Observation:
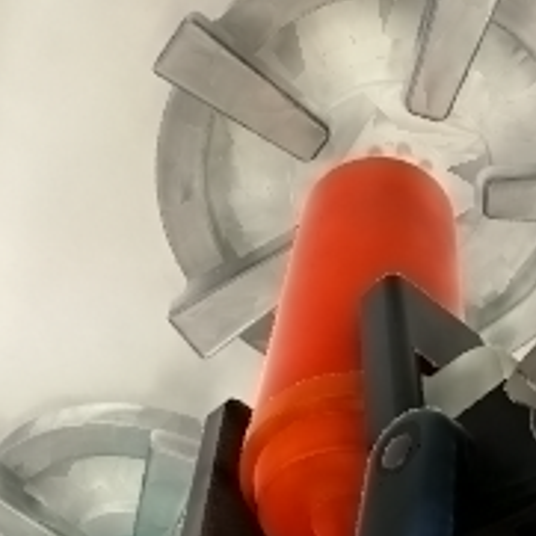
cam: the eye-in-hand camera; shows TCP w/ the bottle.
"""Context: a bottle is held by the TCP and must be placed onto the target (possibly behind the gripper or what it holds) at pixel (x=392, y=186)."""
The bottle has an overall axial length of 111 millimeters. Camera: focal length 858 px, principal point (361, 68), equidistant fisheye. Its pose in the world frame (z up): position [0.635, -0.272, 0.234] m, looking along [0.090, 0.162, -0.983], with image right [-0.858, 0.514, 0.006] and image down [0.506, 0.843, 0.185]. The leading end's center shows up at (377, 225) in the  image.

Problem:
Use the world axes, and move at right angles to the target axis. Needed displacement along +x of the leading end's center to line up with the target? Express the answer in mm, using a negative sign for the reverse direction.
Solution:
-3
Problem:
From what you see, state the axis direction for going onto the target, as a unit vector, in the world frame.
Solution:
[0.00, 0.00, -1.00]
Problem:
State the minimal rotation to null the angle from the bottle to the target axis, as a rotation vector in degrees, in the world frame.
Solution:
[4, -5, 0]
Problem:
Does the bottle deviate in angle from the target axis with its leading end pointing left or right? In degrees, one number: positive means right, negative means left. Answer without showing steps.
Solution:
+3
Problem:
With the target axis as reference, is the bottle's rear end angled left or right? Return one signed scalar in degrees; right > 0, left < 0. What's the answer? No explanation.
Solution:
-3
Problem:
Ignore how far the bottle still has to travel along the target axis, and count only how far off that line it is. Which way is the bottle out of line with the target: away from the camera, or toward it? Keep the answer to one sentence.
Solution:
It is out of line toward the camera.
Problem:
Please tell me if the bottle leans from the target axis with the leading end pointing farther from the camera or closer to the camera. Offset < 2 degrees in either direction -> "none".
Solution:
closer
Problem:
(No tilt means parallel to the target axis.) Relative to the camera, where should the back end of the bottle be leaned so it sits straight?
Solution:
Toward the camera
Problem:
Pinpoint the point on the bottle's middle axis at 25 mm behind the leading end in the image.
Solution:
(375, 280)
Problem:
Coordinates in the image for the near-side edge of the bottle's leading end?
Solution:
(370, 154)
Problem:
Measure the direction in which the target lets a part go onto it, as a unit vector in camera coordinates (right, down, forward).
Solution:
[-0.01, -0.18, 0.98]
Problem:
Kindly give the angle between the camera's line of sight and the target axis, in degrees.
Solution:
19
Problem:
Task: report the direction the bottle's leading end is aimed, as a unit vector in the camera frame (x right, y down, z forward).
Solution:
[0.03, -0.29, 0.96]
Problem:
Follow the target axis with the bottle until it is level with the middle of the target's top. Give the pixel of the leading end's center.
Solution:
(374, 177)
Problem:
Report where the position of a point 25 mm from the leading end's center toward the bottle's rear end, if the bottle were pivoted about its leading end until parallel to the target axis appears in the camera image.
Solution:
(380, 268)
